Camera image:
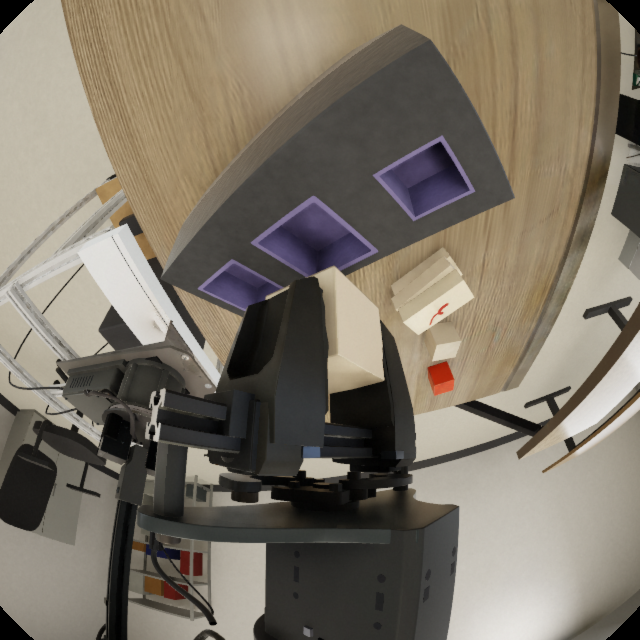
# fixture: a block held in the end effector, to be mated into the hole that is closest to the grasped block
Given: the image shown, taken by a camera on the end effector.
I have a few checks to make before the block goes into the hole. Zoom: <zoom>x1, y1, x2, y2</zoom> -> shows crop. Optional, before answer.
<zoom>210, 140, 450, 380</zoom>
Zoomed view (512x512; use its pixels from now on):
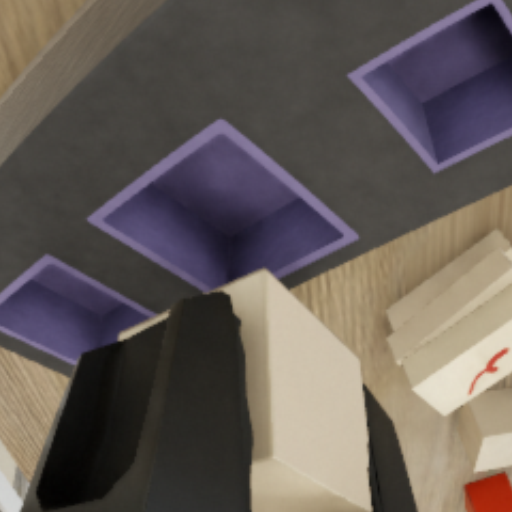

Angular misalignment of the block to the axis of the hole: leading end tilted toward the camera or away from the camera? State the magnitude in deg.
2 degrees away

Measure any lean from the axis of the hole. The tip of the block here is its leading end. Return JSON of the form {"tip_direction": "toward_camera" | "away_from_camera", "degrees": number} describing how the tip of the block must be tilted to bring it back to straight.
{"tip_direction": "toward_camera", "degrees": 2}

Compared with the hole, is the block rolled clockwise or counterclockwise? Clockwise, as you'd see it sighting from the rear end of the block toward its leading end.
Clockwise

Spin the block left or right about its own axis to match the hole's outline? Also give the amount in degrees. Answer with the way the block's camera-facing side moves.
8 degrees left

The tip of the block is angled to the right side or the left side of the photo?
It is angled to the left side.

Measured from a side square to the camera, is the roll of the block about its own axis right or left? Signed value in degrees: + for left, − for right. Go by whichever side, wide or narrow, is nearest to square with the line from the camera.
35

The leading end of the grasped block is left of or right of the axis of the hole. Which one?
Right

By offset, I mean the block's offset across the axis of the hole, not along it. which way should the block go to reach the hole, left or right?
left
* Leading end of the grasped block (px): (242, 342)
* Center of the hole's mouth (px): (223, 226)
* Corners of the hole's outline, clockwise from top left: (101, 220), (220, 131), (345, 236), (225, 297)
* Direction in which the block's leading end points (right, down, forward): [-0.01, -0.87, 0.49]
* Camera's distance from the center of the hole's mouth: 12.1 cm
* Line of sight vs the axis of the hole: 48 degrees
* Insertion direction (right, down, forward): [0.04, -0.89, 0.46]
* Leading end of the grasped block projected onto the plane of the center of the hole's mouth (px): (247, 226)
